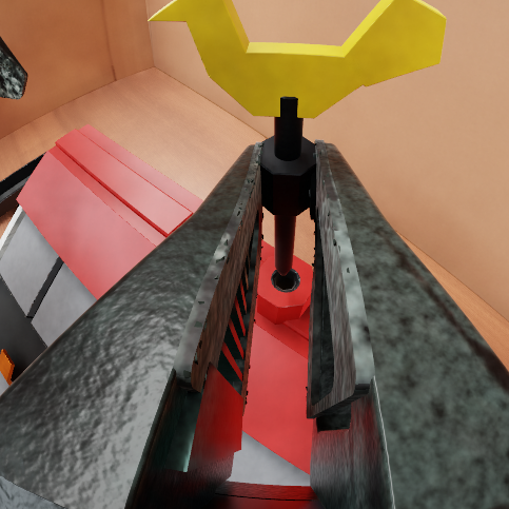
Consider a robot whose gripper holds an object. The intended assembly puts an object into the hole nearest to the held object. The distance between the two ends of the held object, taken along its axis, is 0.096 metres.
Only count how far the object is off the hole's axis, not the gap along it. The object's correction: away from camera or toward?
Away from the camera.
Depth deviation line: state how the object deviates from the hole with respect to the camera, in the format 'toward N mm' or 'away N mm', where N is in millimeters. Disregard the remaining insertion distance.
toward 2.1 mm
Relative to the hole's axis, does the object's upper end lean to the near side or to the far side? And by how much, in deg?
near side, 1°
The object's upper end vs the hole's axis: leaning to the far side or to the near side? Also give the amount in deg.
near side, 1°
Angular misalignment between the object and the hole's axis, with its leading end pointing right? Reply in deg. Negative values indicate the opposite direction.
4
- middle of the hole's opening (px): x=285, y=279
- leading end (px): x=283, y=273
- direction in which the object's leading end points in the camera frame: [0.00, 0.62, 0.78]
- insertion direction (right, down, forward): [-0.07, 0.62, 0.78]
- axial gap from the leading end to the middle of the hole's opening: 8.0 mm
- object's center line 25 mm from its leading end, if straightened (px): x=290, y=229
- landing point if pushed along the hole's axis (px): x=281, y=283
